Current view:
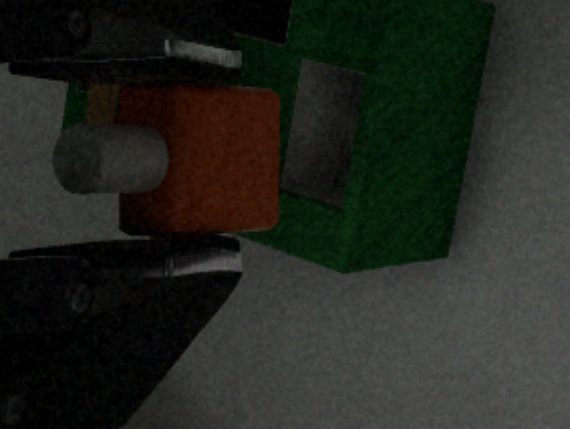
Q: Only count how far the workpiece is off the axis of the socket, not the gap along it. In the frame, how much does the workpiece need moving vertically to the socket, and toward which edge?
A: 5.1 mm, toward the top edge

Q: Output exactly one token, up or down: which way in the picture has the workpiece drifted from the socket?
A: down

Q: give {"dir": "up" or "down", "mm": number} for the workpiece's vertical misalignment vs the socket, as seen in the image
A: {"dir": "down", "mm": 5.1}

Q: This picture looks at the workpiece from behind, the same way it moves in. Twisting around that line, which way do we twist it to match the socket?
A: Clockwise.

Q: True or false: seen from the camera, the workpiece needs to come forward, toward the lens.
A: False

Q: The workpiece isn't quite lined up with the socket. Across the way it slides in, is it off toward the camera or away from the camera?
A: toward

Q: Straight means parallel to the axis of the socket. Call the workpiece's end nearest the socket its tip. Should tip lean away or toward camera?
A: toward
